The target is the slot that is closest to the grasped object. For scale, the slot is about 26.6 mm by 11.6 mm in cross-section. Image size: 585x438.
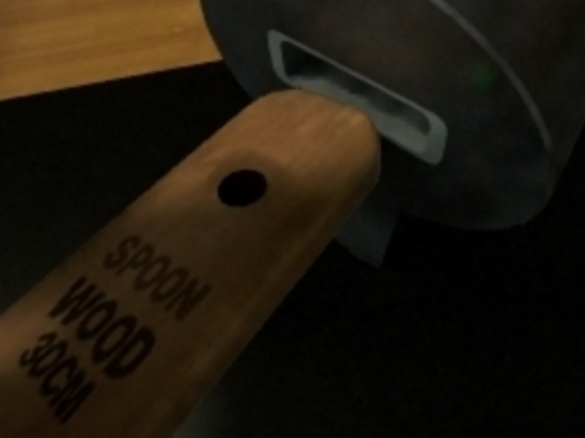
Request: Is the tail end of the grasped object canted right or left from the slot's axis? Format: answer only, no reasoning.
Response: left

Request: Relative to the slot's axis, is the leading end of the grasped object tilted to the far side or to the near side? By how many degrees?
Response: 14 deg to the far side

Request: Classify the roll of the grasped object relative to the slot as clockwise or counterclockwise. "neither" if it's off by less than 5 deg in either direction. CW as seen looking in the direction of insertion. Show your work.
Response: Across its leading end, its midline runs from (303, 98) to (377, 128)
Matched to the slot, that would run from (303, 91) to (377, 135)
So it's rolled about 12° counterclockwise
Answer: counterclockwise
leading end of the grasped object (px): (339, 112)
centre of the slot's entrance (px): (351, 96)
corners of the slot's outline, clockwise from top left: (278, 35), (432, 117), (425, 157), (285, 79)
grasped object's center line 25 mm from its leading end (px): (223, 227)
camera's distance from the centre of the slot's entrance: 9.6 cm
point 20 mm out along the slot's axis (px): (270, 201)
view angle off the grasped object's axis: 51 deg
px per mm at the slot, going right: 6.6
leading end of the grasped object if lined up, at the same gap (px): (338, 112)
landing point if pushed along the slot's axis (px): (351, 96)
